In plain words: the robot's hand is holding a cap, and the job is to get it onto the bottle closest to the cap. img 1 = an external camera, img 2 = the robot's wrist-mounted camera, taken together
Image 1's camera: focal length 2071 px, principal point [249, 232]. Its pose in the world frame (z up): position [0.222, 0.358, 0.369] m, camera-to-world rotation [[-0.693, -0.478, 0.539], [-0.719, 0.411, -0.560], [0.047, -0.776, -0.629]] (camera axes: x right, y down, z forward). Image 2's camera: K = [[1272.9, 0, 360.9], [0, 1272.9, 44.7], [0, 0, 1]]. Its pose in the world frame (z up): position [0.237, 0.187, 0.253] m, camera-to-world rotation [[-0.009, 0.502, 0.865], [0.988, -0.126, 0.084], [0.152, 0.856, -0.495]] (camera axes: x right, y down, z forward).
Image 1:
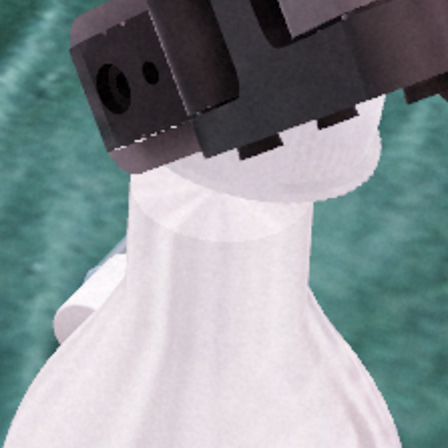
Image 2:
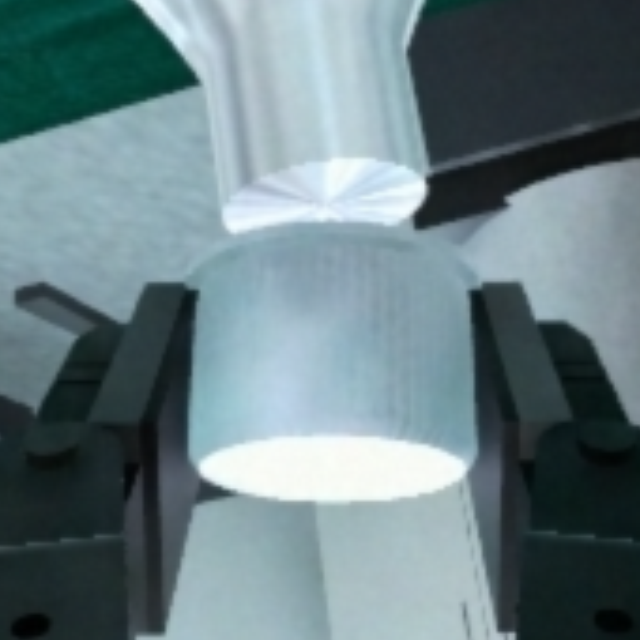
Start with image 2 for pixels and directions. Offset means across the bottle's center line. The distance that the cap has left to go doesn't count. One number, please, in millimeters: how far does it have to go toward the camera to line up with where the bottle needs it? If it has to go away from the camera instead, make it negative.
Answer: -5.3 mm

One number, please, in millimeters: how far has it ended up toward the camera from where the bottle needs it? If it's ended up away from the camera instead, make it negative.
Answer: +5.3 mm

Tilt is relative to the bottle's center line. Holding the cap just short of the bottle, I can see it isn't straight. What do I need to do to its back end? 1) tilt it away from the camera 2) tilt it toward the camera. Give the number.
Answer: 1

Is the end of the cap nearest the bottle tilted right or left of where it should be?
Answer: right

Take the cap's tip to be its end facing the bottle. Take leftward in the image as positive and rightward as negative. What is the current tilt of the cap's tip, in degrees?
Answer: -8.5°
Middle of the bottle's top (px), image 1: [222, 182]
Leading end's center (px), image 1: [254, 131]
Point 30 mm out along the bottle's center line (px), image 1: [231, 3]
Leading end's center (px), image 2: [334, 280]
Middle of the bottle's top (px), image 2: [325, 206]
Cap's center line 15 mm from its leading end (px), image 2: [332, 407]
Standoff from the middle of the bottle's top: 11.6 mm
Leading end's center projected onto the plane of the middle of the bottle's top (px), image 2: [320, 190]
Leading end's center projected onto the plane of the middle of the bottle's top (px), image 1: [250, 198]
